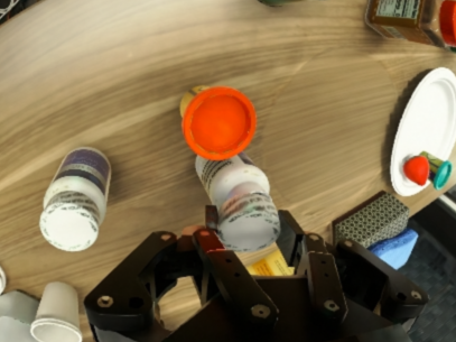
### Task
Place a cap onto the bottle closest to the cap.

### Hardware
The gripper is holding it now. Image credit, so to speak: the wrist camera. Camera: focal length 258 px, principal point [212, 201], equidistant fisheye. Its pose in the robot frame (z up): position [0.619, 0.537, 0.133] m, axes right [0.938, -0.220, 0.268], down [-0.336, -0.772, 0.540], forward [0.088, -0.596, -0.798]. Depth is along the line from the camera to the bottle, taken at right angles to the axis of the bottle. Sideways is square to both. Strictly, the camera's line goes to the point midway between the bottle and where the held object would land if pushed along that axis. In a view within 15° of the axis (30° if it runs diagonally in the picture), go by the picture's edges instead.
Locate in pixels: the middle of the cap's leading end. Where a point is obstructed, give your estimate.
[247, 214]
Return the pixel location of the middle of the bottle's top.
[252, 210]
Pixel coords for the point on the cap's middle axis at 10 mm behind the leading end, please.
[248, 225]
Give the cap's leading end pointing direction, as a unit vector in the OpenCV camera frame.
[0.00, -0.67, 0.74]
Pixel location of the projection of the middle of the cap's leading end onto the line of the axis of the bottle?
[256, 216]
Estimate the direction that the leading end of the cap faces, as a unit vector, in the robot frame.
[0.29, 0.08, -0.95]
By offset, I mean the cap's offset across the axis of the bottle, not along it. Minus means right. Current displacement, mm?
5 mm
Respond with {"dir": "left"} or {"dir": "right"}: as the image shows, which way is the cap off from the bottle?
{"dir": "left"}
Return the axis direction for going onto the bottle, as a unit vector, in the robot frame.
[0.00, 0.00, -1.00]
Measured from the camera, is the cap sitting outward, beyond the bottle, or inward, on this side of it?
Inward
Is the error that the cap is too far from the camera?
No
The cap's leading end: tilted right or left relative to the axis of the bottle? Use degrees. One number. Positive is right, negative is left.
17
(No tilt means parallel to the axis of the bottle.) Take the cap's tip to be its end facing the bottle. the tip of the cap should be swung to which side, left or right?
left
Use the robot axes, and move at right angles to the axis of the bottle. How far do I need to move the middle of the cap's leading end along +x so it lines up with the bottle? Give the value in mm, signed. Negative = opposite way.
6
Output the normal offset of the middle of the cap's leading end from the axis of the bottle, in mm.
8
